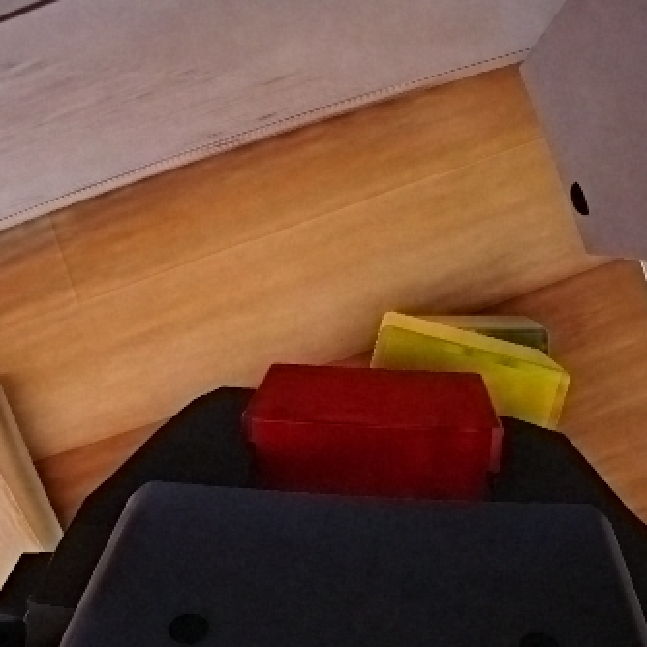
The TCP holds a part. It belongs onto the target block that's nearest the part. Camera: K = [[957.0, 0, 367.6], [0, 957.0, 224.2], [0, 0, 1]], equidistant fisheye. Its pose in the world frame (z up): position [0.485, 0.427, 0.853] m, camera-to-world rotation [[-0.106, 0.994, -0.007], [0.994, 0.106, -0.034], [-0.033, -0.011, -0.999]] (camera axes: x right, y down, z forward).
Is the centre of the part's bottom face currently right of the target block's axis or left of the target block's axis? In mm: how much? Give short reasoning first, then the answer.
Leading end at [371, 462], target block at [452, 444]
Gap along the axis ≈ 3.9 mm
Pushed straight on, it lands at [372, 456]
Its miss has a component of 80.1 px left
Scale that way ≈ 6.87 px/mm
Offset = 80.1 / 6.87 = 11.7 mm
=> Left, 11.7 mm

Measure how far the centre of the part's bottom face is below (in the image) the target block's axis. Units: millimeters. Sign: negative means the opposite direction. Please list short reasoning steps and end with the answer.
Leading end at [371, 462], target block at [452, 444]
Gap along the axis ≈ 3.9 mm
Pushed straight on, it lands at [372, 456]
Its miss has a component of 12.5 px down in the image
Scale that way ≈ 6.64 px/mm
Offset = 12.5 / 6.64 = 1.9 mm
=> 1.9

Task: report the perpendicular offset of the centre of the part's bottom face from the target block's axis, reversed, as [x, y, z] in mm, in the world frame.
[-3.1, 11.4, 0.0]

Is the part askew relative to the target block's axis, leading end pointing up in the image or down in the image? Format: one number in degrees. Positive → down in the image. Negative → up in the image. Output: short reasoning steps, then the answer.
Leading end at [371, 462]
10 mm back along its center line: [370, 486]
If it were straight, that would be at [369, 480]
The difference has a component of 5.8 px down in the image
At about 7.26 px/mm, that's 5.8 / 7.26 = 0.8 mm
Its rear end leans asin(0.8 / 10) = 5° that way, so its leading end points up in the image
=> -5

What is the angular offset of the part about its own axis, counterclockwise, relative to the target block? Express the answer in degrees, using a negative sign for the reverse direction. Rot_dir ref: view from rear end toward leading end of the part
12

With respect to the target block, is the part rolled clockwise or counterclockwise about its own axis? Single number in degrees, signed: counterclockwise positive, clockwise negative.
12

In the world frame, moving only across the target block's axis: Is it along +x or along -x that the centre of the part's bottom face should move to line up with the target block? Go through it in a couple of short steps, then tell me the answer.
Move right ≈ 11.7 mm, along [-0.11, 0.99, 0.00]
Move down in the image ≈ -1.9 mm, along [0.99, 0.11, 0.00]
x: 11.7 × -0.11 + -1.9 × 0.99 = -3.2 mm
=> -x

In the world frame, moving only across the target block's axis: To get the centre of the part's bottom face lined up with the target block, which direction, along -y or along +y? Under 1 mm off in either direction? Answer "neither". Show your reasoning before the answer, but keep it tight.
Move right ≈ 11.7 mm, along [-0.11, 0.99, 0.00]
Move down in the image ≈ -1.9 mm, along [0.99, 0.11, 0.00]
y: 11.7 × 0.99 + -1.9 × 0.11 = 11.4 mm
=> +y

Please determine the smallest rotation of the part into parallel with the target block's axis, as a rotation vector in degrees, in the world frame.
[1, -5, 0]
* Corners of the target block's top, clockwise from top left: [382, 323], [574, 373], [518, 557], [331, 511]
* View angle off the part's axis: 18°
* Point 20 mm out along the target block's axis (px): [460, 478]
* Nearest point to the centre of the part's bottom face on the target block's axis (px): [453, 450]
